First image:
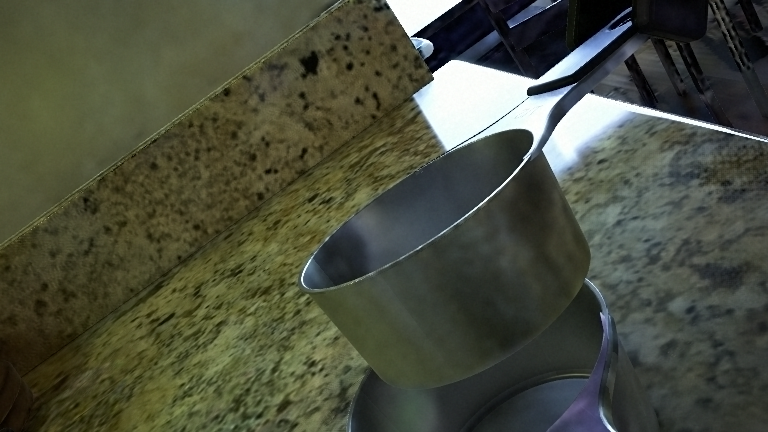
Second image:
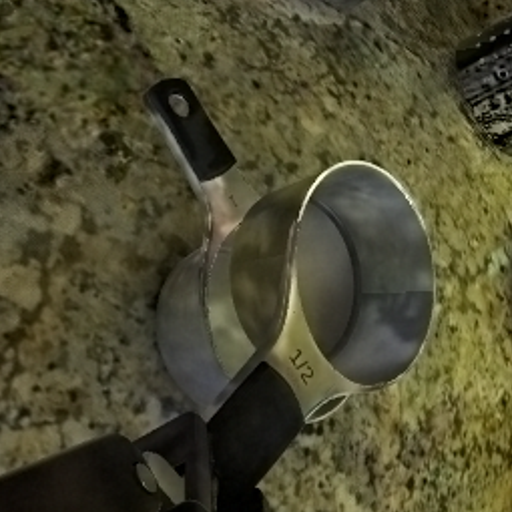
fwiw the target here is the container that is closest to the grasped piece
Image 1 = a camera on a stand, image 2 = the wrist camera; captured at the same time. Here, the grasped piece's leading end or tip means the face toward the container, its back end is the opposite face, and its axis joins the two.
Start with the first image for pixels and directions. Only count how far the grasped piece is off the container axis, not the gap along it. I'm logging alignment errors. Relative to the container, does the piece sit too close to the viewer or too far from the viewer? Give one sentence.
It sits too close to the viewer.
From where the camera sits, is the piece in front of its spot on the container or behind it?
in front
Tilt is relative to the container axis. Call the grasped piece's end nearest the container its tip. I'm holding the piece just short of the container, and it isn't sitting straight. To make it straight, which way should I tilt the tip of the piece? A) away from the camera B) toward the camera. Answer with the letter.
A
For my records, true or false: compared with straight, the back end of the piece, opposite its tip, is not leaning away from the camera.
False
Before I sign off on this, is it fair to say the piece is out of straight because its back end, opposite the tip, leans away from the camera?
Yes
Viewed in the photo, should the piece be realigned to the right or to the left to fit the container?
Left
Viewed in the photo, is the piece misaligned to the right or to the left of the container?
Right
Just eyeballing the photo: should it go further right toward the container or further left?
It should go further left.
